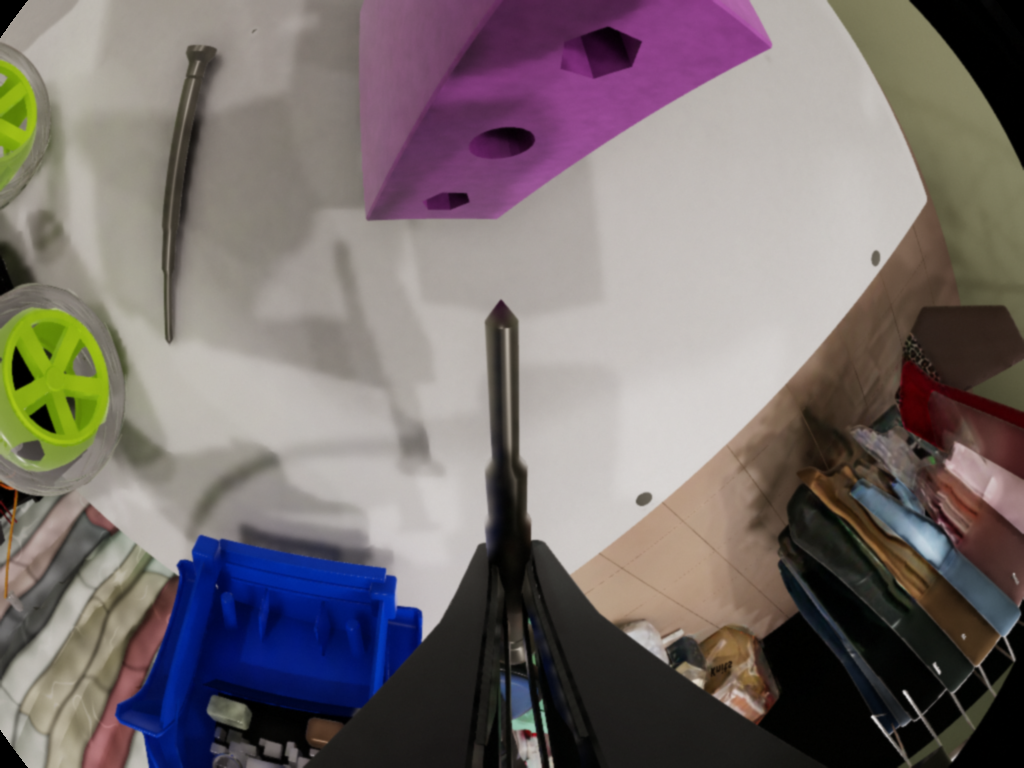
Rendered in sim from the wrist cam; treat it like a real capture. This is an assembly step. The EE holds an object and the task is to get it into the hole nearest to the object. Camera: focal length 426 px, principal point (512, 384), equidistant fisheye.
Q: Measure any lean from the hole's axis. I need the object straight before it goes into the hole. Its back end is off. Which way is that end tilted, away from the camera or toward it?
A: Away from the camera.

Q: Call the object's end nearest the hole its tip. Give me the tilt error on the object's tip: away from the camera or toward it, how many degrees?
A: Toward the camera, 30°

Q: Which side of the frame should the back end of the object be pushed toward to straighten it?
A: Right

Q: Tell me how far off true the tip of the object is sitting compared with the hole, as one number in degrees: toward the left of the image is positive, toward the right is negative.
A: -7°

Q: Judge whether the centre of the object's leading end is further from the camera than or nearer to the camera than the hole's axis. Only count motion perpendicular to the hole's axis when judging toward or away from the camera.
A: Further

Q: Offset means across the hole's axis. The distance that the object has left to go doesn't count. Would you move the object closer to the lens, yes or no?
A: Yes
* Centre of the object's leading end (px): (500, 298)
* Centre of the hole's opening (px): (501, 143)
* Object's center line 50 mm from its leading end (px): (508, 539)
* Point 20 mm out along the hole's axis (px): (525, 289)
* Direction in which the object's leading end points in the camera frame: [-0.01, -0.84, -0.55]
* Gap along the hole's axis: 20.2 mm
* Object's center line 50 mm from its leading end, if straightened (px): (551, 636)
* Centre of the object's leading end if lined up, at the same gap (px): (526, 291)
